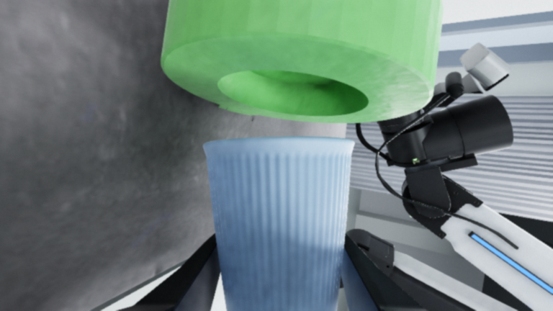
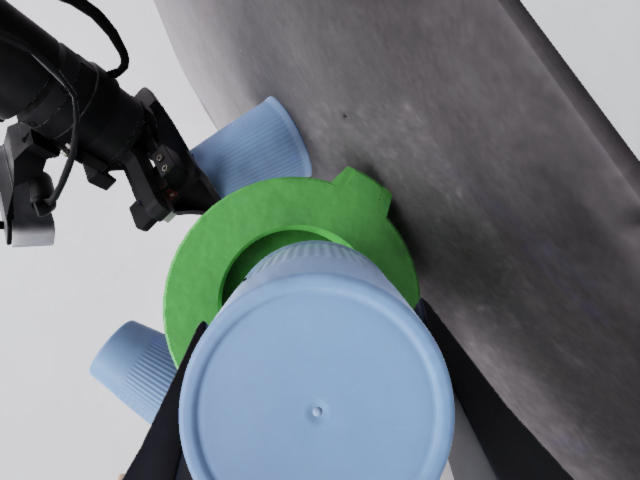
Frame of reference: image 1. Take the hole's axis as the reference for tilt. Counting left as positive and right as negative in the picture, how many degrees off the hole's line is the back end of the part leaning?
-9°

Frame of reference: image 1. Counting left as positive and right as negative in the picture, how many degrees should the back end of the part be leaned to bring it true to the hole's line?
9°

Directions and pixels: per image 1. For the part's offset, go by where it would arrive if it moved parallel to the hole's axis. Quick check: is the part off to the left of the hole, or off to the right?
It's off to the left.

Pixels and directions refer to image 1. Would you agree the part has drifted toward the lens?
Yes

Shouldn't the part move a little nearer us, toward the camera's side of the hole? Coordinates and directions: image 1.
No
